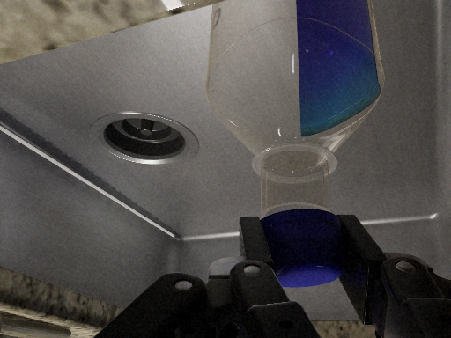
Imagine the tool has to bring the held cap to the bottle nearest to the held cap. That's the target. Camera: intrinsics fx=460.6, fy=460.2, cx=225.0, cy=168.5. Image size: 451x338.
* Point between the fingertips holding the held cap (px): (294, 239)
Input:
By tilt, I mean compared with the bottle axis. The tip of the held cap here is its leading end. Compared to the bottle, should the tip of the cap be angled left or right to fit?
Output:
Right.
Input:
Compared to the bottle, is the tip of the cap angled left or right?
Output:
Left.
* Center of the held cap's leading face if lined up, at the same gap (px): (295, 222)
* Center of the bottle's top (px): (295, 216)
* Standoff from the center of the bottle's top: 2.5 mm
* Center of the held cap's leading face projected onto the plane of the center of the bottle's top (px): (296, 218)
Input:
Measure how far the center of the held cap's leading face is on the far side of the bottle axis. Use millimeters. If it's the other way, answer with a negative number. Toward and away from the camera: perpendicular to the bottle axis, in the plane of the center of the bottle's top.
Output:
1.8
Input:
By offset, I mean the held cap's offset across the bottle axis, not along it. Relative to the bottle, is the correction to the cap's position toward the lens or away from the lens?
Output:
Toward the lens
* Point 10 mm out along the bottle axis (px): (296, 243)
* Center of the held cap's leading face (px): (296, 224)
